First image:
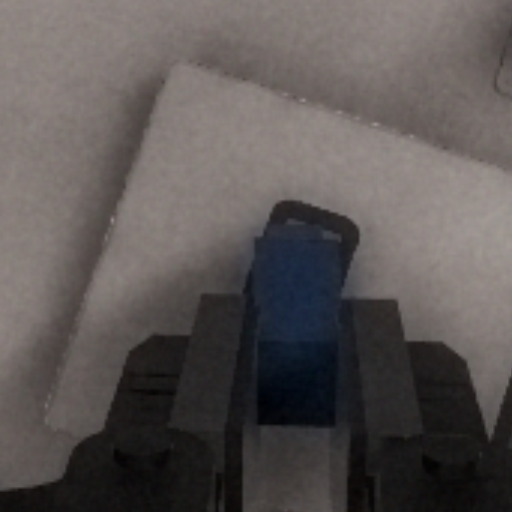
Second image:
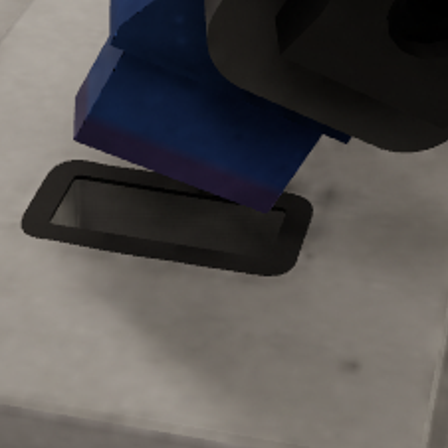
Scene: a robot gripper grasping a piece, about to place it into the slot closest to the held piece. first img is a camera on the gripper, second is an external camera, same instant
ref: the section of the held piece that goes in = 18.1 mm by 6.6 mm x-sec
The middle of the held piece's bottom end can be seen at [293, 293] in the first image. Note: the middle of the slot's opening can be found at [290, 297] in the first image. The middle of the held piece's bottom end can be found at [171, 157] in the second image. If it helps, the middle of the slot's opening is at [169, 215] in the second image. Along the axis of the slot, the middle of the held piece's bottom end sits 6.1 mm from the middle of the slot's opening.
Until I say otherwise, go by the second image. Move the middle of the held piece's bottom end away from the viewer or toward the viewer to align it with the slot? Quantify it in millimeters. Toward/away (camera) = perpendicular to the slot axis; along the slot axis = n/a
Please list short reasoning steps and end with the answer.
Lower end at [171, 157], slot at [169, 215]
Gap along the axis ≈ 6.1 mm
Pushed straight in, it lands at [171, 213]
Its miss has a component of 2.2 px away from the viewer
Scale that way ≈ 6.92 px/mm
Offset = 2.2 / 6.92 = 0.3 mm
=> Toward, 0.3 mm
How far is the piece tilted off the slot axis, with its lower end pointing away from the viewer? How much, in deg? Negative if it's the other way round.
-1
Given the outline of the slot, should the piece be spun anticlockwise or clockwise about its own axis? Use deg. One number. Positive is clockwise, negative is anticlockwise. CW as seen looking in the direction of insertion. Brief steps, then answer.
Across its lower end, its midline runs from [73, 119] to [263, 192]
Matched to the slot, that would run from [78, 102] to [262, 210]
So it's rolled about 18° anticlockwise
=> 18
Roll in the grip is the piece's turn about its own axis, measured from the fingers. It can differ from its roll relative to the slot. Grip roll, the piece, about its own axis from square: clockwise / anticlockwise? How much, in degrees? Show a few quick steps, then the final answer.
Across its lower end, its midline runs from [73, 119] to [263, 192]
Square in the fingers, that would run from [73, 118] to [263, 193]
So it's rolled about 1° anticlockwise
=> Anticlockwise, 1 degree
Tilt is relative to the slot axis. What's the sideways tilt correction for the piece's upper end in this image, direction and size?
Left, 27°
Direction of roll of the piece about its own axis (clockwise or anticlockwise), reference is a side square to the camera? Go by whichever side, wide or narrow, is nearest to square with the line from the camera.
Anticlockwise
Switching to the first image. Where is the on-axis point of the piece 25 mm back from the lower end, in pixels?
[296, 376]
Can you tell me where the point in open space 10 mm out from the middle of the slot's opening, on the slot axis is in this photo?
[291, 287]
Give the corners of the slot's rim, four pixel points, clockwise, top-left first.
[286, 215], [343, 234], [294, 380], [237, 360]
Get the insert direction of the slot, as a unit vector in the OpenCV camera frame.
[-0.04, 0.16, 0.99]
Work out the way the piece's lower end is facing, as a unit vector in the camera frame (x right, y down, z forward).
[-0.04, -0.31, 0.95]
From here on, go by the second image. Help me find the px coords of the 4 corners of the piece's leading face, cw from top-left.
[73, 97], [259, 171], [267, 215], [72, 141]
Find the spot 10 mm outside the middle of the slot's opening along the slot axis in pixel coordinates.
[168, 121]
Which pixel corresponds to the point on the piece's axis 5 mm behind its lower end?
[198, 113]
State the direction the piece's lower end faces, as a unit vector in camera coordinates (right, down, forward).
[-0.54, 0.72, 0.44]
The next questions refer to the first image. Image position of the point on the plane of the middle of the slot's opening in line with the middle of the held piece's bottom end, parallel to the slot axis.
[293, 298]
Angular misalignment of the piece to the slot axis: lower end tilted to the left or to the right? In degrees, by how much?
0 degrees
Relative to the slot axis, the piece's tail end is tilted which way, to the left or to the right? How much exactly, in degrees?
0 degrees
